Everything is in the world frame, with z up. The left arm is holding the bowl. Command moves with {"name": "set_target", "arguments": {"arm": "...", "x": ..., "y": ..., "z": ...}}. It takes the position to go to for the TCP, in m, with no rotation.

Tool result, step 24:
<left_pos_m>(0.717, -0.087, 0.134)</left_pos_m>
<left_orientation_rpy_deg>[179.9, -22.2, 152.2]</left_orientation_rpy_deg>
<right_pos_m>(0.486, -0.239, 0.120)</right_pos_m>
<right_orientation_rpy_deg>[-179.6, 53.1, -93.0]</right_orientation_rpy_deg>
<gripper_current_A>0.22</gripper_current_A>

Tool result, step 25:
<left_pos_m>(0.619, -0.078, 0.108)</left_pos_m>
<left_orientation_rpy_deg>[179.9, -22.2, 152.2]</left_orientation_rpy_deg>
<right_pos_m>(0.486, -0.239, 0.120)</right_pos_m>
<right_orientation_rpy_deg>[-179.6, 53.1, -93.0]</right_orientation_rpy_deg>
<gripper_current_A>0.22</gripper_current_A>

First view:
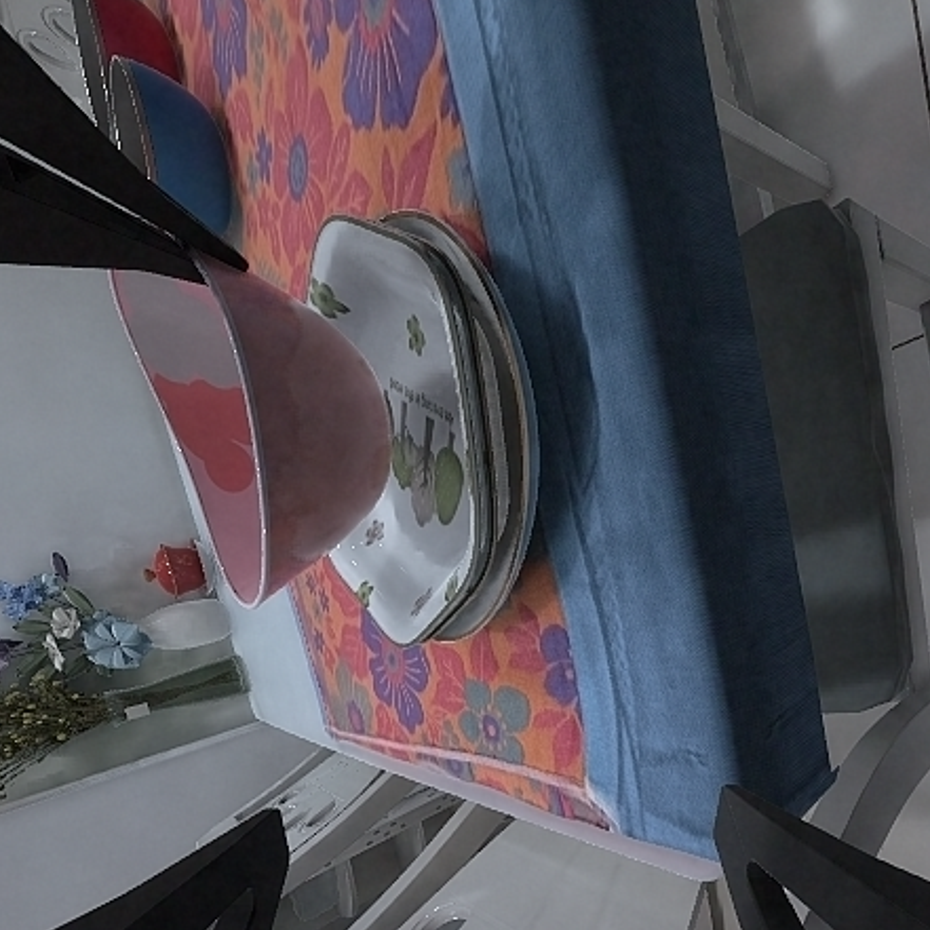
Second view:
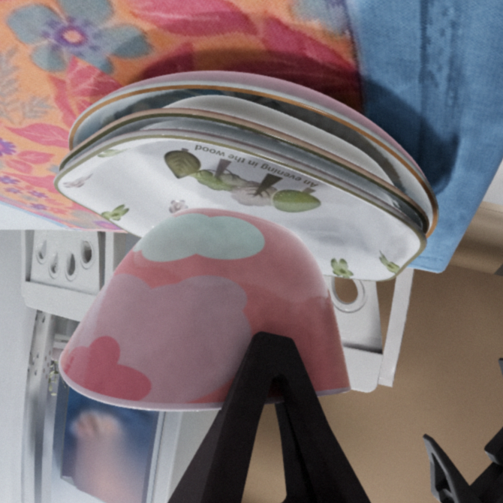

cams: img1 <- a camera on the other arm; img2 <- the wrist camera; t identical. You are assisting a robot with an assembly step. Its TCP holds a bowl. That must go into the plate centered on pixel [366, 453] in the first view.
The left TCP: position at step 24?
(0.717, -0.087, 0.134)
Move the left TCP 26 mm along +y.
{"name": "set_target", "arguments": {"arm": "left", "x": 0.619, "y": -0.052, "z": 0.108}}
